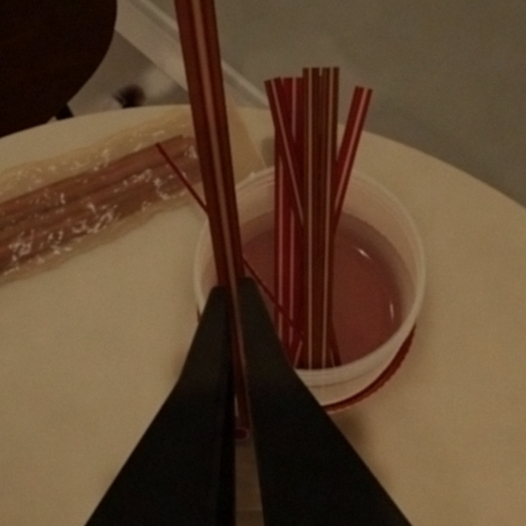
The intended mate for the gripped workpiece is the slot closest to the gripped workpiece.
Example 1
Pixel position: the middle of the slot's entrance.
[234, 434]
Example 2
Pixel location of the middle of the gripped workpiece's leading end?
[251, 425]
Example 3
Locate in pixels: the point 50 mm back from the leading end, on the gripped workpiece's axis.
[235, 310]
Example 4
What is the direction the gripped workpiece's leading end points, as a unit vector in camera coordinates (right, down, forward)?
[0.11, 0.68, 0.72]
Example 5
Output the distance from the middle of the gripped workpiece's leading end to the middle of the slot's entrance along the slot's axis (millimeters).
21.9 mm
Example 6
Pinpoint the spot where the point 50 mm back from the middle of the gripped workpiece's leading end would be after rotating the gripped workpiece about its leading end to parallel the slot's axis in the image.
[231, 322]
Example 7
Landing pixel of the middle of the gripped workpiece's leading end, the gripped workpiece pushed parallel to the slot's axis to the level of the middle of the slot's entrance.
[257, 458]
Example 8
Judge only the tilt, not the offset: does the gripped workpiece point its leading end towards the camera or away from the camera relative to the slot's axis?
towards
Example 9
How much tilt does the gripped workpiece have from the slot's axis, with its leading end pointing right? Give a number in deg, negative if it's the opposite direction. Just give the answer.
-2
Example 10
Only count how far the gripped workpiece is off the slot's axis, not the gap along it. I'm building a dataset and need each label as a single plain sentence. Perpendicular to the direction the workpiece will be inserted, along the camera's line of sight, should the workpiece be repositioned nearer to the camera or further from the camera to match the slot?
It should be repositioned further from the camera.
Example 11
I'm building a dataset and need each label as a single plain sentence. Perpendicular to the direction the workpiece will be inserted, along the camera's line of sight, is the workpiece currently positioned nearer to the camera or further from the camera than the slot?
It is positioned nearer to the camera.
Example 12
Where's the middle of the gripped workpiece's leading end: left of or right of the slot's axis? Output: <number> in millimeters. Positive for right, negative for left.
+5.5
